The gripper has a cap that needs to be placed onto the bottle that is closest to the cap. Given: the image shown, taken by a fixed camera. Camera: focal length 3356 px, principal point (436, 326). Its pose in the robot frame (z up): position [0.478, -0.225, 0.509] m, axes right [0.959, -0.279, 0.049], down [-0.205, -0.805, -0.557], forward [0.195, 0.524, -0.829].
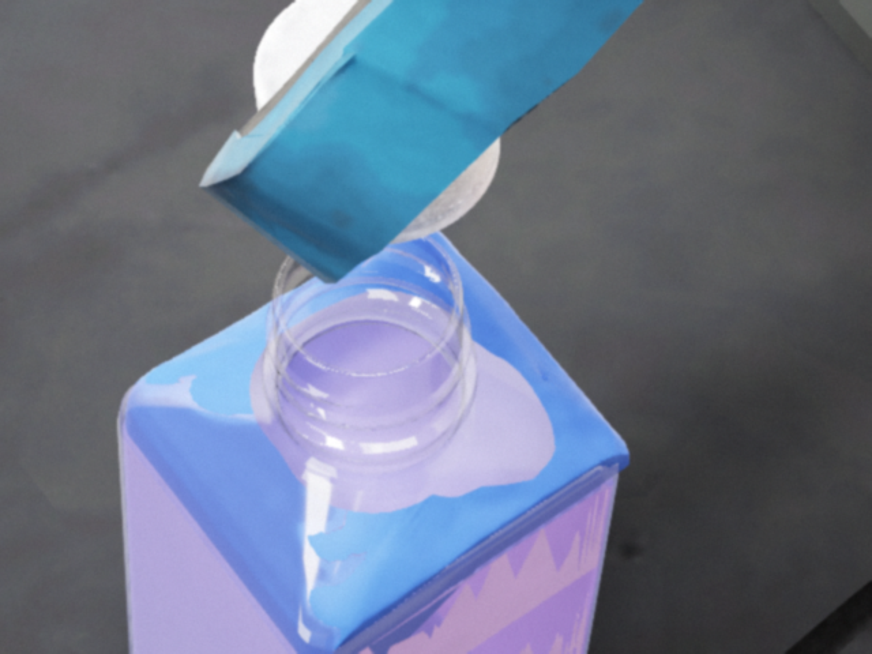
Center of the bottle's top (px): (368, 294)
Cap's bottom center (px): (381, 149)
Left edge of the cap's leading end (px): (263, 151)
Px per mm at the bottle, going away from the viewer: 4.8
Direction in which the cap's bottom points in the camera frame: [0.07, 0.57, 0.82]
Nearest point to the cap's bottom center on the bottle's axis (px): (371, 229)
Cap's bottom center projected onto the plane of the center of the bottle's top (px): (377, 215)
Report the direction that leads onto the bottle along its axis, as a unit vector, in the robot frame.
[0.00, 0.00, -1.00]
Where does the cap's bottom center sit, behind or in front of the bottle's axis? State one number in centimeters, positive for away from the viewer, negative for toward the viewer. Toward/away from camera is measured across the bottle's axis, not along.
1.69
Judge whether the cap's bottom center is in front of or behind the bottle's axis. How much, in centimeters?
1.69 cm behind
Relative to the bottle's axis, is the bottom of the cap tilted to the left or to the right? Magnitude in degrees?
7° right
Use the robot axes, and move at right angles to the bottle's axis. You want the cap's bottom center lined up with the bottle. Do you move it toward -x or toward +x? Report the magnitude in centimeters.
0.61 cm -x
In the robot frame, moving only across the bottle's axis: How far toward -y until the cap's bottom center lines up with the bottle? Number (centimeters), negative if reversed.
1.57
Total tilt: 7°
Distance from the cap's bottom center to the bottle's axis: 1.69 cm
